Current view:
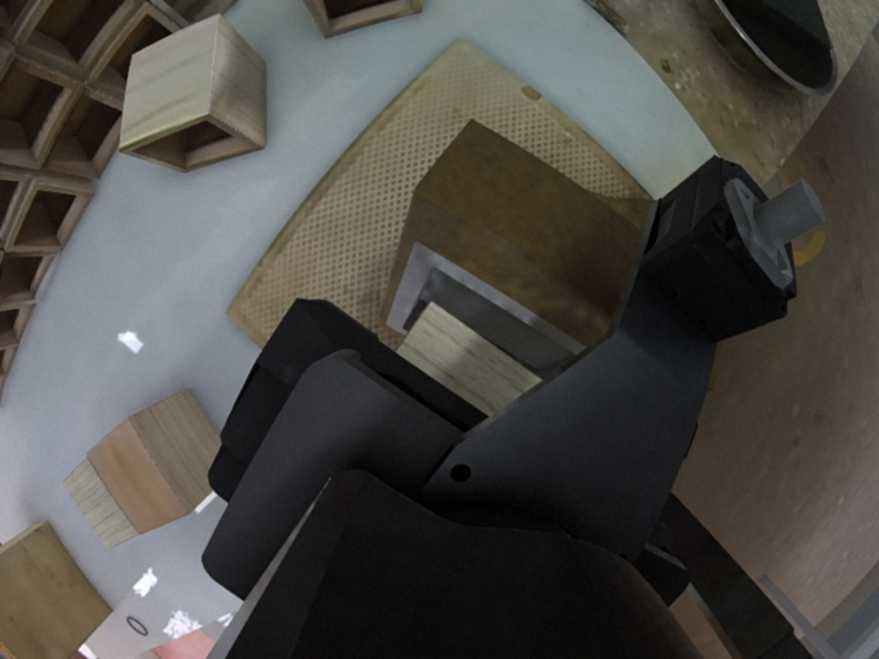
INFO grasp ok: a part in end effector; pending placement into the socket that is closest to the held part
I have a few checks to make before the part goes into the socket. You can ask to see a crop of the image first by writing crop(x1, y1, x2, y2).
crop(390, 140, 740, 490)
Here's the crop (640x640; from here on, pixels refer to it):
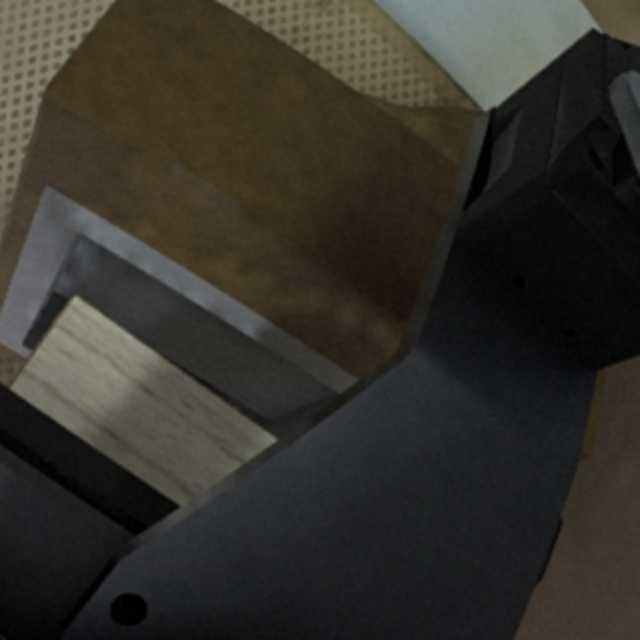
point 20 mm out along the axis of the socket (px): (149, 447)
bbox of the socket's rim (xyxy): [21, 231, 400, 475]
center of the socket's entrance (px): (181, 382)
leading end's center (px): (173, 429)
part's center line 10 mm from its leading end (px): (154, 460)
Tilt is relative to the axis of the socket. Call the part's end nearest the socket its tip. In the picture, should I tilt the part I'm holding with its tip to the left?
Yes
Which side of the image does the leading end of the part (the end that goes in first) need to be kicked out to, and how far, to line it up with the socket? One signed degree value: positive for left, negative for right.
5.1°
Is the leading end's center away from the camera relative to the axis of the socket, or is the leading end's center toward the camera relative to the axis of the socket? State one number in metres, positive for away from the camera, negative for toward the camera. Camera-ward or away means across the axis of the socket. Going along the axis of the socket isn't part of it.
0.004
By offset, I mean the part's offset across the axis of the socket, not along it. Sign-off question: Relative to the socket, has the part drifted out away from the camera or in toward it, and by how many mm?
Out away from the camera, 4 mm
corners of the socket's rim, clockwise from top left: (78, 231), (400, 433), (243, 475), (21, 344)
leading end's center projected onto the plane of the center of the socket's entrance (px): (191, 393)
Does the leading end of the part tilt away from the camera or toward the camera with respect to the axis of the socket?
toward
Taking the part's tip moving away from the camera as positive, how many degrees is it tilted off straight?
-2.1°
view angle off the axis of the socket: 68.6 deg
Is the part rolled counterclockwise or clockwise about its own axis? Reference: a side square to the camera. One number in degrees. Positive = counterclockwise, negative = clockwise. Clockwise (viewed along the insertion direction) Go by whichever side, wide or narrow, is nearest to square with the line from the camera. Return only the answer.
-12.3
